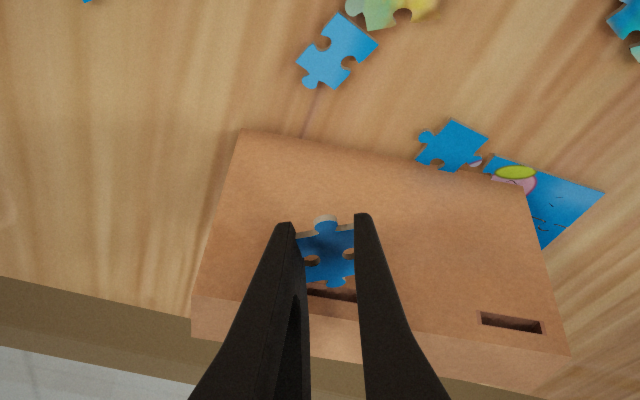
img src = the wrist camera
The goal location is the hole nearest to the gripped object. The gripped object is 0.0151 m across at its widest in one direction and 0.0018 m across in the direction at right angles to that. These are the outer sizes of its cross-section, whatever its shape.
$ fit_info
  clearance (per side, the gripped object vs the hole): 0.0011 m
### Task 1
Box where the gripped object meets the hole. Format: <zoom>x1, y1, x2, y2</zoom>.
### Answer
<zoom>250, 180, 430, 360</zoom>
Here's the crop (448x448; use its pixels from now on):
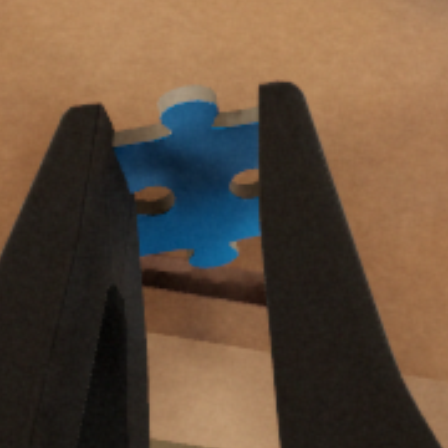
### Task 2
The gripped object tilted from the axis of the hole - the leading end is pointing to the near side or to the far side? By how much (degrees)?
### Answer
10.4° to the far side
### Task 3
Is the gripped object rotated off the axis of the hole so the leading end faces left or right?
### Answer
Right
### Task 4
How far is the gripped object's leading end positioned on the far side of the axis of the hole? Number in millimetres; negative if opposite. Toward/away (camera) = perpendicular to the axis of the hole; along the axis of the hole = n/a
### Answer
0
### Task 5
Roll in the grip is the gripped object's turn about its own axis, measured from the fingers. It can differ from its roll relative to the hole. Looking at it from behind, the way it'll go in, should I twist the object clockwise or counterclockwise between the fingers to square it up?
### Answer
clockwise
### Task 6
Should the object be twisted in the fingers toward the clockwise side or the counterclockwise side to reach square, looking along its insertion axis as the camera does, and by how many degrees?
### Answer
the clockwise side, 7.4 degrees
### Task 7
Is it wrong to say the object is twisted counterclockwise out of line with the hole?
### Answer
No
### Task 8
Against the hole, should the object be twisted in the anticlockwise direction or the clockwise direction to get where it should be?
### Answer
clockwise
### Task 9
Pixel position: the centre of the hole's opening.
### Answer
(203, 279)
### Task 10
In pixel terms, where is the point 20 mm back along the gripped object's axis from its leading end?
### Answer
(196, 156)
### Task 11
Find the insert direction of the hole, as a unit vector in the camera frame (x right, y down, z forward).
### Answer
[-0.18, 0.67, 0.72]
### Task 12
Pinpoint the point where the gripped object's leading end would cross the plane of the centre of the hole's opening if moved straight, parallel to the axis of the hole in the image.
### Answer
(206, 279)
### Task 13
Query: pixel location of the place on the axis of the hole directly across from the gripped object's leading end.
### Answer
(210, 259)
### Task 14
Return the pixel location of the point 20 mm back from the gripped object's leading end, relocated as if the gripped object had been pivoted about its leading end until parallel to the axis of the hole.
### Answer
(257, 142)
